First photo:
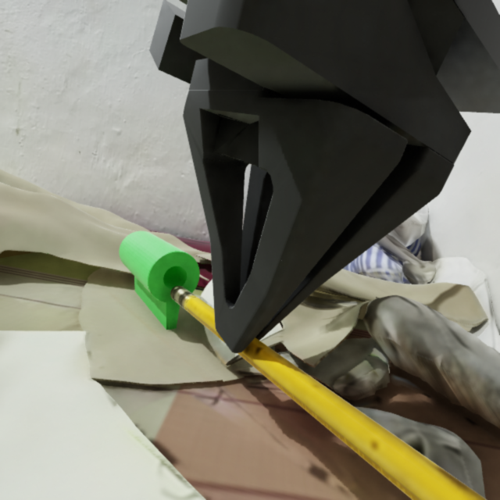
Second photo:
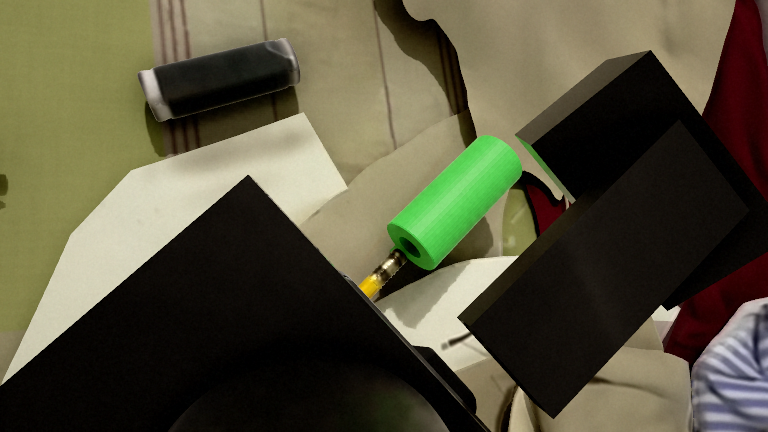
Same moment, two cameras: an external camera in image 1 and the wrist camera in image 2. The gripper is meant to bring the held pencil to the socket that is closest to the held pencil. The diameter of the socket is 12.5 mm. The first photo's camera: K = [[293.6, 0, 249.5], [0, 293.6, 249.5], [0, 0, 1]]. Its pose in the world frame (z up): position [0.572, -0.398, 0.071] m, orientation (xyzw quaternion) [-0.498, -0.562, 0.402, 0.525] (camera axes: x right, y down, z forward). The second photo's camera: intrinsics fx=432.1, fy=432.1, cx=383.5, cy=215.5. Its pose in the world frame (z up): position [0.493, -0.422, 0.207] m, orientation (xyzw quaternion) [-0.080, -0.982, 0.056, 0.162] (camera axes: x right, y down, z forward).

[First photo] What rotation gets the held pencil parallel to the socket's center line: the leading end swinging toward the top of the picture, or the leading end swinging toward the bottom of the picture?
Up

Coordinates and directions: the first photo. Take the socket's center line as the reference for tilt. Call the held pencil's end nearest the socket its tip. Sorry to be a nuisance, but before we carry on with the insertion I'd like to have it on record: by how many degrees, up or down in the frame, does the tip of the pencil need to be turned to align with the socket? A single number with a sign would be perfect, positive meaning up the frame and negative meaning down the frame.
+1.6°

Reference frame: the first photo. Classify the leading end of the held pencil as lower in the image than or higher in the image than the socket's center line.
Lower

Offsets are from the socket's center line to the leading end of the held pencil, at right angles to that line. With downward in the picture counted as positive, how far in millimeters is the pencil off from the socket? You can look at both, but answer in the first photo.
+7 mm

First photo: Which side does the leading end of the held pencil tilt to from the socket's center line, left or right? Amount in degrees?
Left, 0.9 degrees

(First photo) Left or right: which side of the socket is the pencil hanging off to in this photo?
left

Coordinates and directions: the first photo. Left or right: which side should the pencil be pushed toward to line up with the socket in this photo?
right

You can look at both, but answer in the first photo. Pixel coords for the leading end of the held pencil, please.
(176, 292)

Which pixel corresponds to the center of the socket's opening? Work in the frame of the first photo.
(175, 277)

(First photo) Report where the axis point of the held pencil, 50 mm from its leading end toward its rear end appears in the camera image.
(228, 331)

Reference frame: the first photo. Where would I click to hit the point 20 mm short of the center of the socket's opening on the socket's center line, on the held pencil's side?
(191, 290)

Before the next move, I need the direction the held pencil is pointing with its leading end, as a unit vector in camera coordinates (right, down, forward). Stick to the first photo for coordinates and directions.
[-0.59, -0.18, 0.79]

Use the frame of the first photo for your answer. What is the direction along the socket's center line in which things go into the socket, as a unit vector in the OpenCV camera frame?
[-0.57, -0.21, 0.79]

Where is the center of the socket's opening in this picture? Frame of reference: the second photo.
(409, 247)

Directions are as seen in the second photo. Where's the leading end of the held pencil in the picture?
(401, 254)

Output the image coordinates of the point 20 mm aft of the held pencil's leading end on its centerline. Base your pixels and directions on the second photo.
(371, 285)

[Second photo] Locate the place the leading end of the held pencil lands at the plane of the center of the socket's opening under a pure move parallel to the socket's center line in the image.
(405, 249)

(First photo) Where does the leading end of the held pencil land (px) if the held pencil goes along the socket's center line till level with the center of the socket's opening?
(175, 290)
